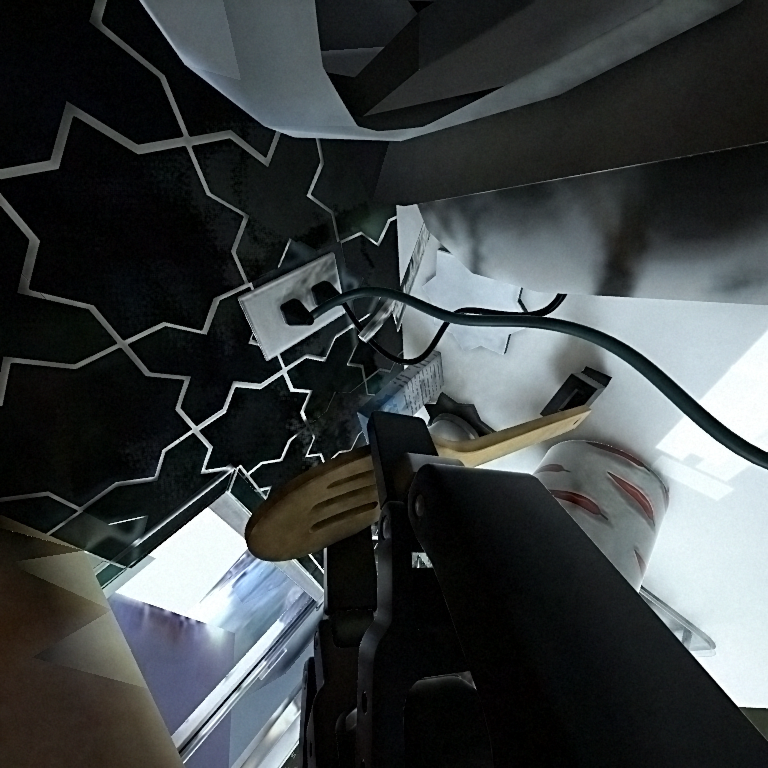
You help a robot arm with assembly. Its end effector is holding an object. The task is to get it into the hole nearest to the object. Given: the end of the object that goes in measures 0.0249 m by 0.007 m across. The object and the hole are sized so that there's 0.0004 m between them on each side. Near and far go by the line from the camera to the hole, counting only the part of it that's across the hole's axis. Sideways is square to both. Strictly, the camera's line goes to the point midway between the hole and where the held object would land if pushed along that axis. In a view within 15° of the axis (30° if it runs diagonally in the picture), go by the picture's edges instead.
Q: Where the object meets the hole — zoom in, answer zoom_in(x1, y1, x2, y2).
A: zoom_in(520, 370, 620, 470)
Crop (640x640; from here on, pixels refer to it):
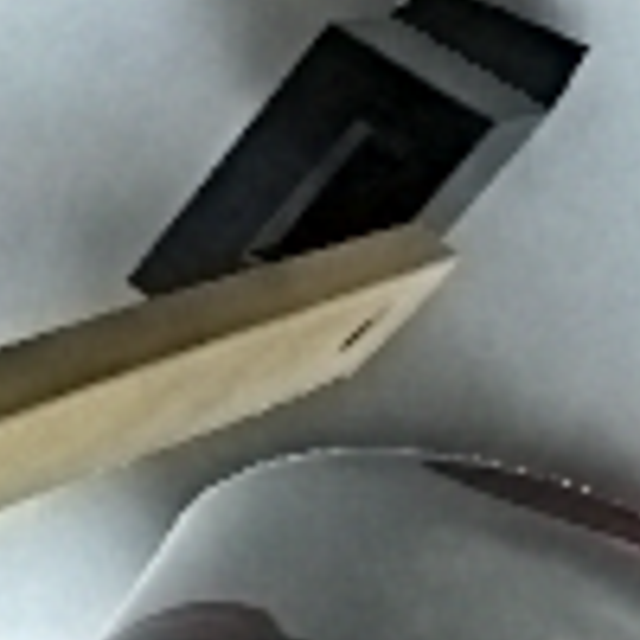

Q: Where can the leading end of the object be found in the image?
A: (392, 297)

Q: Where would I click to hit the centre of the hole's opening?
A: (325, 201)

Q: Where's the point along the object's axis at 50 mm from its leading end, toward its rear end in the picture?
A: (257, 346)

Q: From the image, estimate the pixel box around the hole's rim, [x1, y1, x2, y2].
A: [249, 118, 406, 283]

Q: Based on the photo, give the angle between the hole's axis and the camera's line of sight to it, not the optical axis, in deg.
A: 16 degrees

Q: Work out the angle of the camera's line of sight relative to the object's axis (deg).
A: 19 degrees

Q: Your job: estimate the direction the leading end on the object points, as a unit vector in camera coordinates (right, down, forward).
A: [0.76, -0.06, 0.65]

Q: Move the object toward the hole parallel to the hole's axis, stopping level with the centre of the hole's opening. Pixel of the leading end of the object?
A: (400, 293)

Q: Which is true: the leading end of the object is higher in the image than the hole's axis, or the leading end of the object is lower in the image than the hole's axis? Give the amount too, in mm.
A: Lower, 16.0 mm

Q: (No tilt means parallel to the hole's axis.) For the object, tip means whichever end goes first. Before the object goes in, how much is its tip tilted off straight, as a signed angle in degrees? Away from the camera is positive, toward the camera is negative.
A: -3°

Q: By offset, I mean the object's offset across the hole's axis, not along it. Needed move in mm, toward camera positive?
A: -3.7 mm
